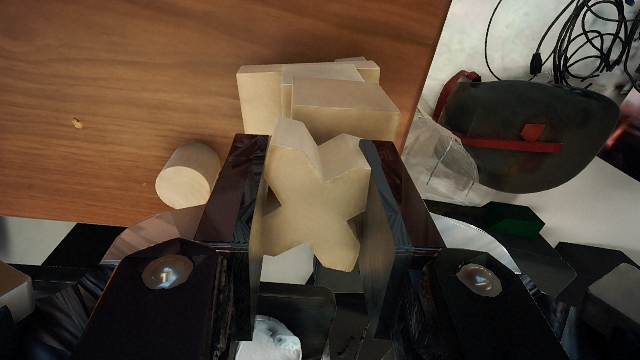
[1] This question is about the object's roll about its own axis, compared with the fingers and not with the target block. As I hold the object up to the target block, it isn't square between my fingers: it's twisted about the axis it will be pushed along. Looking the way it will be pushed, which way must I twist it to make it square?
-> Counterclockwise
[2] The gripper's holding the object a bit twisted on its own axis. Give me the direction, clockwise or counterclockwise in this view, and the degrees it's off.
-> Clockwise, 11.9°
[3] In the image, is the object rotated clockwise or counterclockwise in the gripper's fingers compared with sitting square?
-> clockwise
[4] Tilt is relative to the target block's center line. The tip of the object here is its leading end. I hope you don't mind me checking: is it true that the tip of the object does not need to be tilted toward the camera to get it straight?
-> No
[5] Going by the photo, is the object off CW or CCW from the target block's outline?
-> It's off 11.3° CW.
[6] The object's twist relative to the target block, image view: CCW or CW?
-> CW
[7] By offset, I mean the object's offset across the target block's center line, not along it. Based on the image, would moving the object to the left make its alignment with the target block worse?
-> Yes
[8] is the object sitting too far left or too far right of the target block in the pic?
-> too far left
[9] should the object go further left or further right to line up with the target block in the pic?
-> further right
